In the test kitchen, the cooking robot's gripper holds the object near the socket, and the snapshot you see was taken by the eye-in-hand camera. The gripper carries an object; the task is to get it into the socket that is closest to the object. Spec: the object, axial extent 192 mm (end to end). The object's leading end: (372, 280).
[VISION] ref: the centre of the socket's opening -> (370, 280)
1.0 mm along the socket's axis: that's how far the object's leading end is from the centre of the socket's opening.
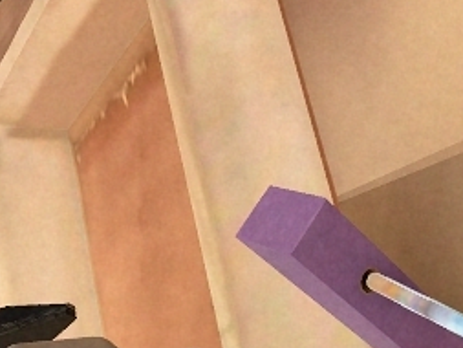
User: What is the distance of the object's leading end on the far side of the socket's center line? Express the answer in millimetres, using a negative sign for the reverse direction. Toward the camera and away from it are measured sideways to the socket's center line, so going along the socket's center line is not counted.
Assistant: 0.2
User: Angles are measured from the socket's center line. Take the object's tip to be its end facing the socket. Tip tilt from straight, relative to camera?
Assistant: 18° away from the camera.
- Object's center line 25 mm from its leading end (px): (400, 294)
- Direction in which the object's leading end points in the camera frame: [-0.41, -0.09, 0.91]
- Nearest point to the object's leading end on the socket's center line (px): (372, 281)
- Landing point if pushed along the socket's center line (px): (371, 279)
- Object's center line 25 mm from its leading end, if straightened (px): (418, 295)
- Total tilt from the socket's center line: 18 degrees
